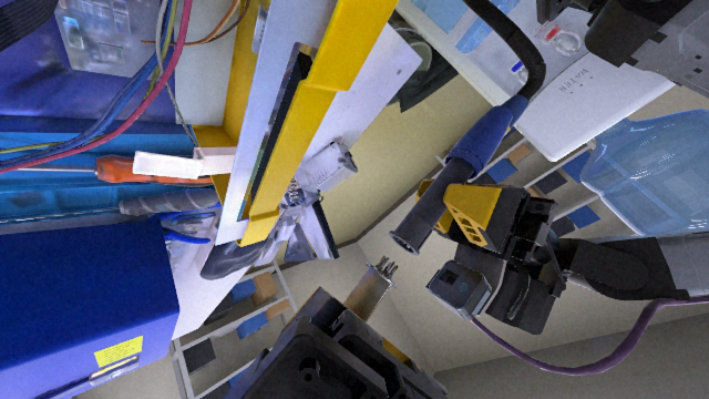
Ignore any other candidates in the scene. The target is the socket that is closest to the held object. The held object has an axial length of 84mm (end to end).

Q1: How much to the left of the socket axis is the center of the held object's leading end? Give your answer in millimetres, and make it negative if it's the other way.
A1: -0.7
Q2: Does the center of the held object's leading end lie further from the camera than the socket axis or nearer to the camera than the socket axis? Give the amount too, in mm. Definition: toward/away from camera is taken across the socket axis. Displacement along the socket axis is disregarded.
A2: Unclear from this view: somewhere between 15.0 mm nearer and 5.0 mm further. A closer look or another angle would help.
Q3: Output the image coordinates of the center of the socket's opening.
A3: (402, 244)
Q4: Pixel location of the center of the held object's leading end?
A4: (391, 260)
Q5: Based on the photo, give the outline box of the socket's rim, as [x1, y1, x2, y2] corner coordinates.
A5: [392, 236, 413, 252]
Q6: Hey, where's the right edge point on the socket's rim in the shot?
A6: (413, 252)
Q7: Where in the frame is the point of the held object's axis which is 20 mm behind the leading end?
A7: (375, 282)
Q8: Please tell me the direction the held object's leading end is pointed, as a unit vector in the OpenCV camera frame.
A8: [0.62, -0.74, 0.27]
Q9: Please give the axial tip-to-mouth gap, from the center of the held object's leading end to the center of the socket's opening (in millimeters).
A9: 18.2
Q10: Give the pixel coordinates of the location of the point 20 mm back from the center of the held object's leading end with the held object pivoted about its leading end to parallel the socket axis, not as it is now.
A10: (375, 282)
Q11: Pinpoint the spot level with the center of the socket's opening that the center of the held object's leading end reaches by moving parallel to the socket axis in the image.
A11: (405, 242)
